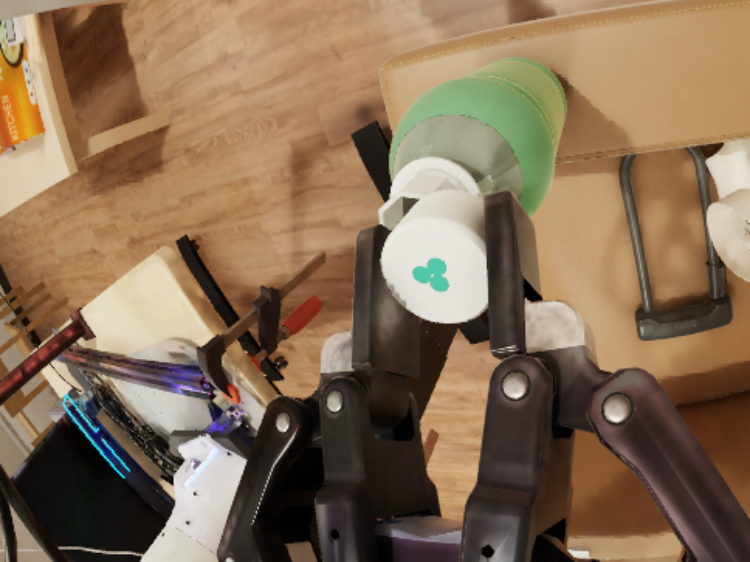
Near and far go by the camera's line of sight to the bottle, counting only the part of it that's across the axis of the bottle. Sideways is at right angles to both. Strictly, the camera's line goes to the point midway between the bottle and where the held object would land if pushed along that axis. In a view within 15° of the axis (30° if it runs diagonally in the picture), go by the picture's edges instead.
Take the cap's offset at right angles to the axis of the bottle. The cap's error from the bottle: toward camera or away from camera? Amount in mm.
Toward camera, 7.8 mm.
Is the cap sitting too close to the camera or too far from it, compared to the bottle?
Too close
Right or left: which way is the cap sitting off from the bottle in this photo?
right
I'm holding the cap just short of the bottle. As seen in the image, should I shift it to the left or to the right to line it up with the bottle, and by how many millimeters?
To the left, 11.4 mm
